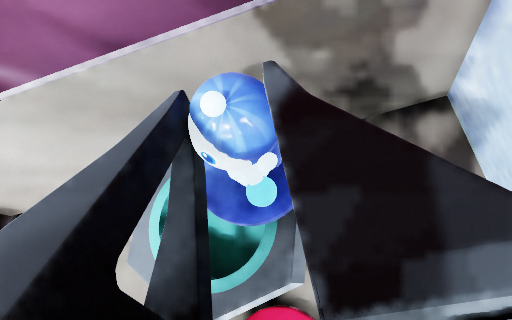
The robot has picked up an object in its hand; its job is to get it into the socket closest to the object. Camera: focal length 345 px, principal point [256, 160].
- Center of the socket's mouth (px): [210, 219]
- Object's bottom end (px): [251, 166]
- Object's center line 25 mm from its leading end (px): [235, 143]
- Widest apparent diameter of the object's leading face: 118 px
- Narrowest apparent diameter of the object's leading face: 110 px
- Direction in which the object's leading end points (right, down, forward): [0.18, 0.32, 0.93]
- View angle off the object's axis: 21 deg
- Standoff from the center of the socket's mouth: 10.9 mm
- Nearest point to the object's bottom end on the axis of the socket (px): [198, 214]
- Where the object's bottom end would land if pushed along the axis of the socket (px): [258, 175]
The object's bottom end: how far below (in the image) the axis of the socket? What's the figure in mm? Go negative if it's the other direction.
-17.3
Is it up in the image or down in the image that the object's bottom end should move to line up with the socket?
Down
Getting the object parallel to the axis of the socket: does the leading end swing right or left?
Right
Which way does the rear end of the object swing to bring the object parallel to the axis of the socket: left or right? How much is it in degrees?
5 deg left
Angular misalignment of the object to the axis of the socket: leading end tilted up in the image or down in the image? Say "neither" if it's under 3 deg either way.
neither
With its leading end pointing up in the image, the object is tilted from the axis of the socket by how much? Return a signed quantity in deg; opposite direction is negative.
1
